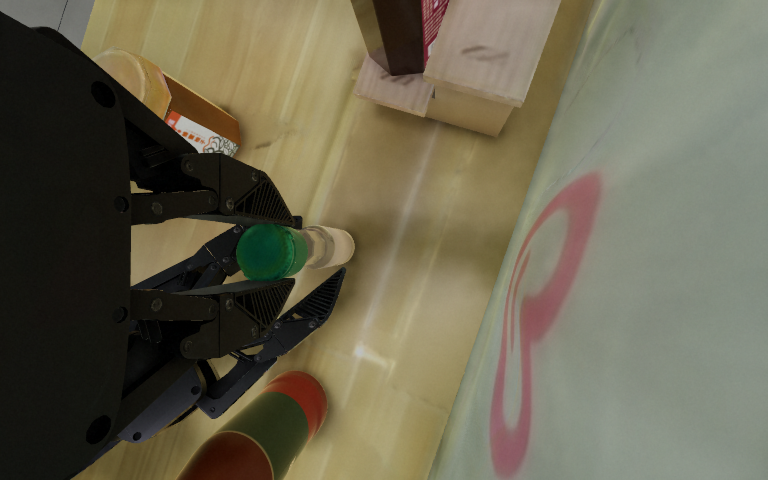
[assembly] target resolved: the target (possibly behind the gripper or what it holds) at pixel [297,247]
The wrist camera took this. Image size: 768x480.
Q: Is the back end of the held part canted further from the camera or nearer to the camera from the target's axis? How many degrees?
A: 1° nearer
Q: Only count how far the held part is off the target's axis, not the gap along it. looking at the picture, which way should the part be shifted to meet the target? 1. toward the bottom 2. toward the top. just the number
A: 2
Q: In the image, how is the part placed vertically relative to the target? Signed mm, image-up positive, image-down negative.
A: -3.1 mm
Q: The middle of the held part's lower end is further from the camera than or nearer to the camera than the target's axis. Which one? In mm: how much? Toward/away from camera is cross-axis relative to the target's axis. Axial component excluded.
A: 2.4 mm nearer
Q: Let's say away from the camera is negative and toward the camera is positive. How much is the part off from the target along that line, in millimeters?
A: +2.4 mm
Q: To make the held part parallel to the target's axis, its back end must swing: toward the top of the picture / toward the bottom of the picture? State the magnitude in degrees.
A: 0°
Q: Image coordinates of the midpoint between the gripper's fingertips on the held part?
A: (275, 252)
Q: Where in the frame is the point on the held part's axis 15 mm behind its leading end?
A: (272, 252)
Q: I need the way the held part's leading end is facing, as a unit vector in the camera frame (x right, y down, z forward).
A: [0.13, 0.02, 0.99]
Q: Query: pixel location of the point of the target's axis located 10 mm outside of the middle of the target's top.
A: (291, 247)
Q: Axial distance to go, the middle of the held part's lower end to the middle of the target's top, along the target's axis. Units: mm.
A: 25.5 mm
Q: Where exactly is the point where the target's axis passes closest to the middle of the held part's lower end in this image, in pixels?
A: (280, 247)
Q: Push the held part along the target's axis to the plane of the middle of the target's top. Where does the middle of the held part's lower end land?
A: (300, 251)
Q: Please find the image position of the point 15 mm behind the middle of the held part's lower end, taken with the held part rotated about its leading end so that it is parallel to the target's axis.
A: (272, 252)
